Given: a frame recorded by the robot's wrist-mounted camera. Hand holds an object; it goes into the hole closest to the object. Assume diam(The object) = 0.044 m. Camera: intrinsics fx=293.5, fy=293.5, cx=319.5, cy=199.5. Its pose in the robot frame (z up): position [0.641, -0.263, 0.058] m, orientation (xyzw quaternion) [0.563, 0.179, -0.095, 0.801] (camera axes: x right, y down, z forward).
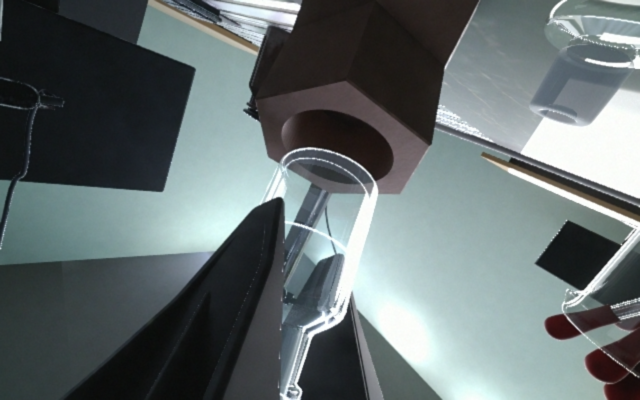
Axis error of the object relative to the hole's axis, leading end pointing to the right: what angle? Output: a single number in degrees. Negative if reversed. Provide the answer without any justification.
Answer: 1
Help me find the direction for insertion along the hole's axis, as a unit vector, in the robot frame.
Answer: [0.04, -0.68, -0.73]
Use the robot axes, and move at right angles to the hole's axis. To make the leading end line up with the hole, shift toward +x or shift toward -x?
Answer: -x
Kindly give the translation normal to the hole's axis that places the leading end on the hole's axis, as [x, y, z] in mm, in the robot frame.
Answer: [-3.5, 10.5, -10.0]
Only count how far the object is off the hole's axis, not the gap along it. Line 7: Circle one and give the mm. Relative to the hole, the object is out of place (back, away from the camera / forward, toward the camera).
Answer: Back, away from the camera, 14.9 mm
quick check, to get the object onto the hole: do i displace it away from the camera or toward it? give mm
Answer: toward the camera, 14.9 mm
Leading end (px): (329, 177)
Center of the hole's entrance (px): (335, 152)
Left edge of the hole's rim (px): (281, 134)
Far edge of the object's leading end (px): (322, 197)
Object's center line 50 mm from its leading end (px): (287, 290)
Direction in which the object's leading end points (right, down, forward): [0.31, -0.85, 0.42]
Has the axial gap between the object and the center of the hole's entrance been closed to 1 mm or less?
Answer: No
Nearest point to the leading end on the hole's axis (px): (333, 159)
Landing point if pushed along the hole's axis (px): (331, 171)
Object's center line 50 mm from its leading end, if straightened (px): (290, 291)
